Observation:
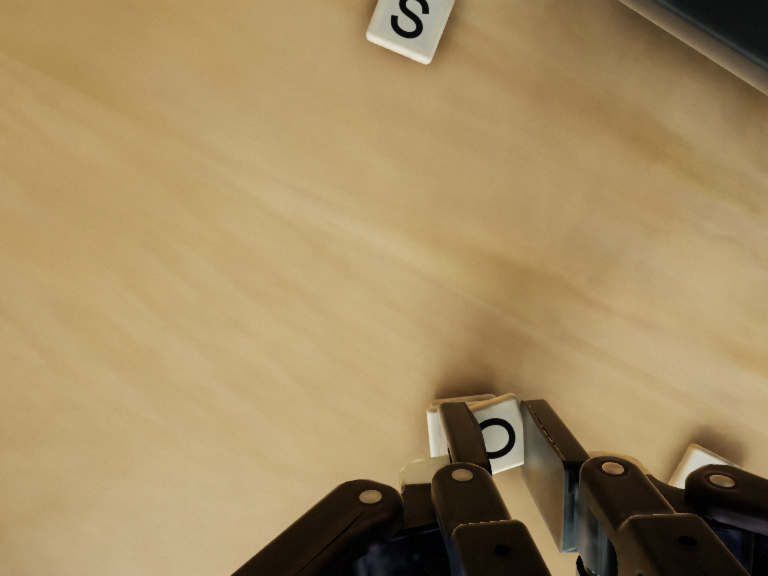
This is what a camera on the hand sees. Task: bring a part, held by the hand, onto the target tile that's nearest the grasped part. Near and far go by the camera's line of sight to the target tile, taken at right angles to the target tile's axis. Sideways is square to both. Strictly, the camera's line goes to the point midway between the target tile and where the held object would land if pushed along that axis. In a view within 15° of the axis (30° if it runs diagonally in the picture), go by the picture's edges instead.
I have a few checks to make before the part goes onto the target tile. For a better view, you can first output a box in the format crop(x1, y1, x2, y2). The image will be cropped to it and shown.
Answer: crop(360, 330, 580, 550)
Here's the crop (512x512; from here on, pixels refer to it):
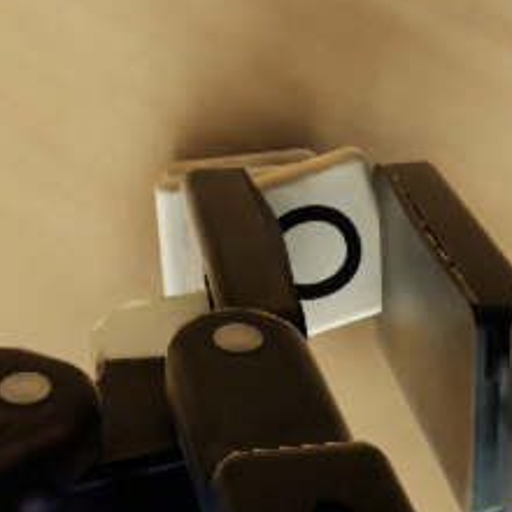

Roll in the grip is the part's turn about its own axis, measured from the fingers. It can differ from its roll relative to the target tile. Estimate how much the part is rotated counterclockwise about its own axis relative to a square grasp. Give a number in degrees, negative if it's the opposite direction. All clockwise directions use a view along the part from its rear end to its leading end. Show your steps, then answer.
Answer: Across its leading end, its midline runs from x=227, y=267 to x=380, y=216
Square in the fingers, that would run from x=223, y=245 to x=384, y=238
So it's rolled about 16° counterclockwise
Answer: 16

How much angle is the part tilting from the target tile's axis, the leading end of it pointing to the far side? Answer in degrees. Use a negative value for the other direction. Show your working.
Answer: If it were straight, the part would be seen about 22° from end-on
It's seen about 20° from end-on
Its rear end leans 22 - 20 = 2° to the near side, so its leading end points to the far side
Answer: 2

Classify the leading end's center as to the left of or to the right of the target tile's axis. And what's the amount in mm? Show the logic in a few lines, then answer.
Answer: Leading end at x=303, y=242, target tile at x=243, y=255
Gap along the axis ≈ 1.9 mm
Pushed straight on, it lands at x=300, y=236
Its miss has a component of 58.4 px right
Scale that way ≈ 8.53 px/mm
Offset = 58.4 / 8.53 = 6.8 mm
Answer: 6.8 mm right

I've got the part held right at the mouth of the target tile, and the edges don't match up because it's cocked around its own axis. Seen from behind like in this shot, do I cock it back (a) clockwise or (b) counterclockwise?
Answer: a
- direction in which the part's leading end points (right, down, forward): [-0.03, -0.06, 1.00]
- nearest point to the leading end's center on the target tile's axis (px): x=246, y=260
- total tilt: 1°
